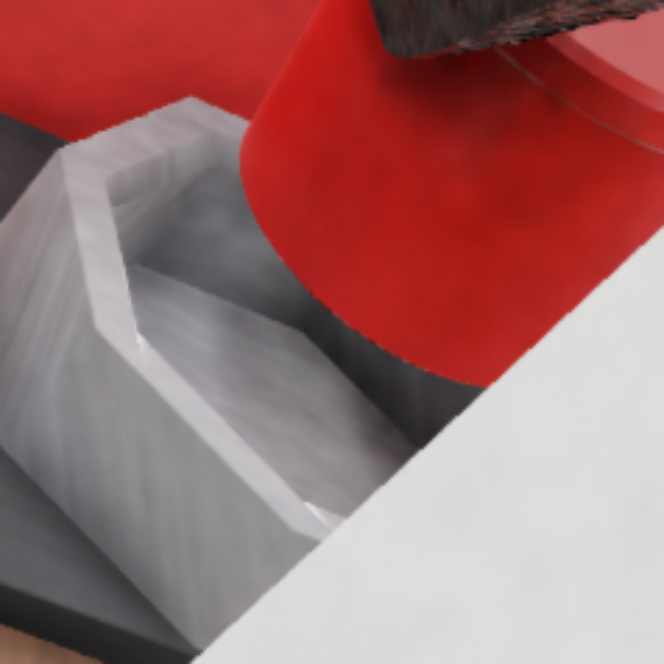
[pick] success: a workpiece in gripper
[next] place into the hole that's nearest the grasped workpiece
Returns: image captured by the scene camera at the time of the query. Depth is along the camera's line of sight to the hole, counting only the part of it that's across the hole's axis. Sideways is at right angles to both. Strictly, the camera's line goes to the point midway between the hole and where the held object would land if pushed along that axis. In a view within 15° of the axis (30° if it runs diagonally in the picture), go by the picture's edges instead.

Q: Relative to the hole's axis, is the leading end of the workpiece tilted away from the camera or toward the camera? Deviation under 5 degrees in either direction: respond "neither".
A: neither

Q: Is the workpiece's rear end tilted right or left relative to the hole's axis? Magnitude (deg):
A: 1 degree left

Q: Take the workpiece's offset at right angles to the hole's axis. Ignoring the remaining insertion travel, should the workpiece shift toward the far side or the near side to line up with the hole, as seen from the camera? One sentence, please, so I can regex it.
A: It should shift toward the near side.

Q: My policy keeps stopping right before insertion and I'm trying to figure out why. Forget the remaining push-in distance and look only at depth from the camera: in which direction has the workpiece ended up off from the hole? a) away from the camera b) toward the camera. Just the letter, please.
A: a

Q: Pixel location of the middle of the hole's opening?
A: [350, 347]

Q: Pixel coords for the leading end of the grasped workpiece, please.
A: [406, 244]

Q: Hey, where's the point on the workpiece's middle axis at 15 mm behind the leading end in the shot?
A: [506, 115]

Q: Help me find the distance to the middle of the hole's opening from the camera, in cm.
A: 46.8 cm

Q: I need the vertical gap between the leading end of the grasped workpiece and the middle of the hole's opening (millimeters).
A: 10.3

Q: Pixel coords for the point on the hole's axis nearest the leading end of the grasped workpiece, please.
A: [421, 261]

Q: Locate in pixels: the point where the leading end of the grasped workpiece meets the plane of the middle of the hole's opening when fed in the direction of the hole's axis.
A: [335, 330]
